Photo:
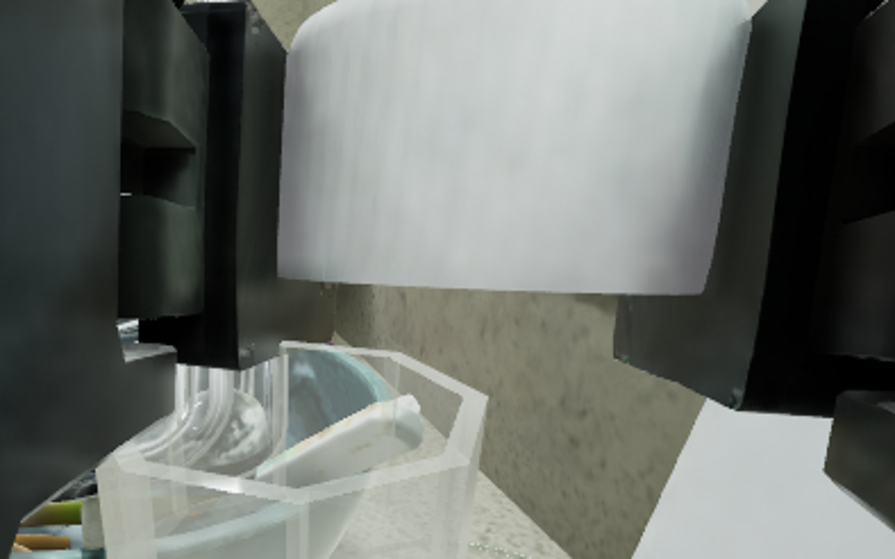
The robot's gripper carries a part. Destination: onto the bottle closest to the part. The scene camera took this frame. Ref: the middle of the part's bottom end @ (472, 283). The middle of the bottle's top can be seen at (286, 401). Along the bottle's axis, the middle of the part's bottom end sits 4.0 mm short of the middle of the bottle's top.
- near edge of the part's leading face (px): (502, 290)
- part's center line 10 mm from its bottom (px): (488, 143)
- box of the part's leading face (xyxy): [276, 275, 704, 294]
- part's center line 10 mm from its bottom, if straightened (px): (488, 141)
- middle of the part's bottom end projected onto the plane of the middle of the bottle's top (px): (466, 333)
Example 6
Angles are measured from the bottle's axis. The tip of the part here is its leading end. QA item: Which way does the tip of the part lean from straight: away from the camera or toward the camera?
The tip leans 12° toward the camera.
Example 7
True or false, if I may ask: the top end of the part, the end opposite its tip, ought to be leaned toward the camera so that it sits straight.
True
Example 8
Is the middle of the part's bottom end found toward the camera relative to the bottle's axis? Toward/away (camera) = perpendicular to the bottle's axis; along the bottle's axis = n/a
no
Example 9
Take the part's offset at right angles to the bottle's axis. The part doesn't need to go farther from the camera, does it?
No, it doesn't.
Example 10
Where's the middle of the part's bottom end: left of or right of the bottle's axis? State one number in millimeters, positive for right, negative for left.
+12.0
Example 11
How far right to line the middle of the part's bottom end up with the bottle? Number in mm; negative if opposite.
-12.0
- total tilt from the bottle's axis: 12 deg
